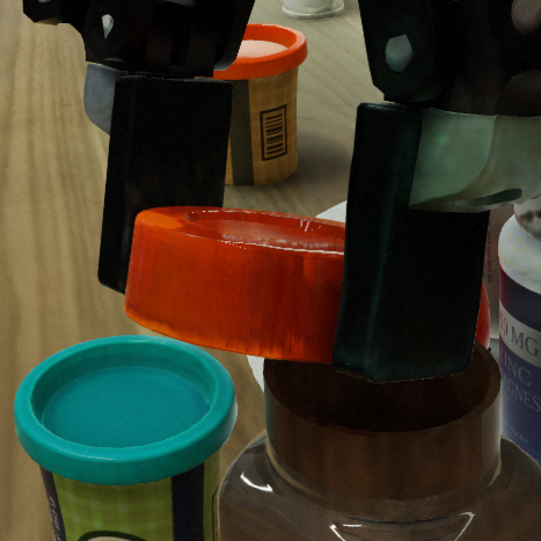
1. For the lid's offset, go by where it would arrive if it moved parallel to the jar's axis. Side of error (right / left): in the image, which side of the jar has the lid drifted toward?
Left
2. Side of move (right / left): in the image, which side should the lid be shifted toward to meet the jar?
Right
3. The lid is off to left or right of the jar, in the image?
Left
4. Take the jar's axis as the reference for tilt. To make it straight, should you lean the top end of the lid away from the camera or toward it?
toward
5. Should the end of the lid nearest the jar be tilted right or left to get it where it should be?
right
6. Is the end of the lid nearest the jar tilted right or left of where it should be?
left
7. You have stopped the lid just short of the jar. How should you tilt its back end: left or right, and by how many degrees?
Left, 7.7°
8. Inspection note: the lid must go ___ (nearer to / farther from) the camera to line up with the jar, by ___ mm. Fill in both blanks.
Farther from, 8.9 mm
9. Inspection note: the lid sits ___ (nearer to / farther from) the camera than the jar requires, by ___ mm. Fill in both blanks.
Nearer to, 8.9 mm
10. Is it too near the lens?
Yes
